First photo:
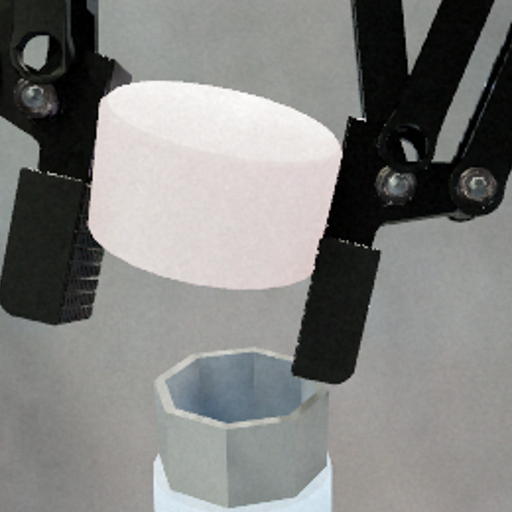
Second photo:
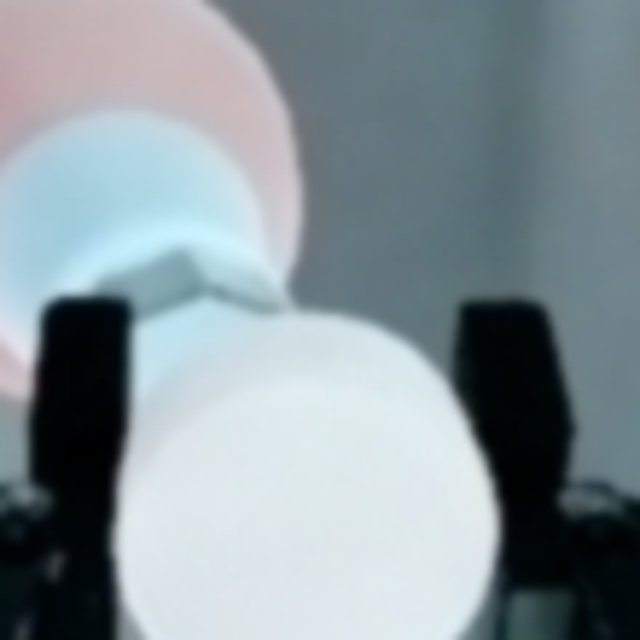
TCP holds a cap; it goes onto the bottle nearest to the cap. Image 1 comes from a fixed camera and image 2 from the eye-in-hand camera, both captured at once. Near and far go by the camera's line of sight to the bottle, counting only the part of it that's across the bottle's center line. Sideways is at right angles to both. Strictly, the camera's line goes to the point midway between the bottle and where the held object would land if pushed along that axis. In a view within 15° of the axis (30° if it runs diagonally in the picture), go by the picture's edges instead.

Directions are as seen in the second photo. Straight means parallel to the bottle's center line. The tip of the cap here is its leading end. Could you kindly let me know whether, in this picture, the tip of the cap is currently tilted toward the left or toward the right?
The tip is tilted toward the right.
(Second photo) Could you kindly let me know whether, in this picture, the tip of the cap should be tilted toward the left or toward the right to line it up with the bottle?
The tip should be tilted toward the left.
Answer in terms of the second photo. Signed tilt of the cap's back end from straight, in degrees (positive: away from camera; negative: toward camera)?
-6°
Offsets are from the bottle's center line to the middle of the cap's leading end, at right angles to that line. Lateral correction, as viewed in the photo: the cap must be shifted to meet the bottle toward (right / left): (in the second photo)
Left
